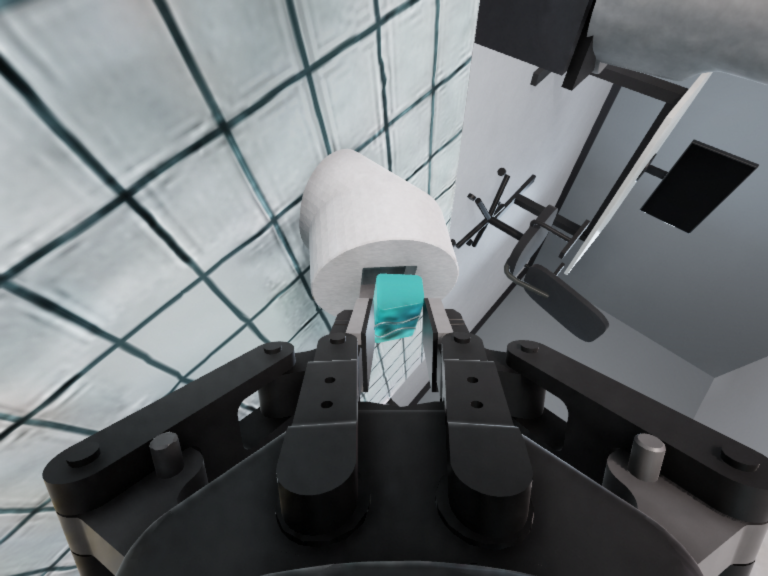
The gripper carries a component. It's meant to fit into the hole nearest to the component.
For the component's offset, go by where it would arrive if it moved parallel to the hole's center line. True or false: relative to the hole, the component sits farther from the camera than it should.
True
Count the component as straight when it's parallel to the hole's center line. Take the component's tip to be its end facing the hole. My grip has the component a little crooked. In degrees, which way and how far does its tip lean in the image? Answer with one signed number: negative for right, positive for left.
-5°
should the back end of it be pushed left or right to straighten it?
right
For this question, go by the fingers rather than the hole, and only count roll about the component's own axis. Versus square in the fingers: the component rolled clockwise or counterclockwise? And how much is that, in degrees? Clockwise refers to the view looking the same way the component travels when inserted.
Clockwise, 8°
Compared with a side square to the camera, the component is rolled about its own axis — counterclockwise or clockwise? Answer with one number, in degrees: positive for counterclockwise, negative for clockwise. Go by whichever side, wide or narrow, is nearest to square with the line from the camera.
-10
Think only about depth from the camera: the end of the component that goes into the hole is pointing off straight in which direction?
Away from the camera
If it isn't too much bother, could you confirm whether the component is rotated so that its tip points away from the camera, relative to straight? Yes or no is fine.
Yes
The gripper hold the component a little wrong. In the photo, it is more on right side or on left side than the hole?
Right side
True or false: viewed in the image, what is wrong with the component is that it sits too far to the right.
True
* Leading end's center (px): (395, 292)
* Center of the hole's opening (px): (386, 287)
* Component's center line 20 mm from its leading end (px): (397, 330)
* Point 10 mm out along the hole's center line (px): (389, 306)
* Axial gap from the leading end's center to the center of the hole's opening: 1.8 mm
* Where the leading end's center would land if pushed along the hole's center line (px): (394, 289)
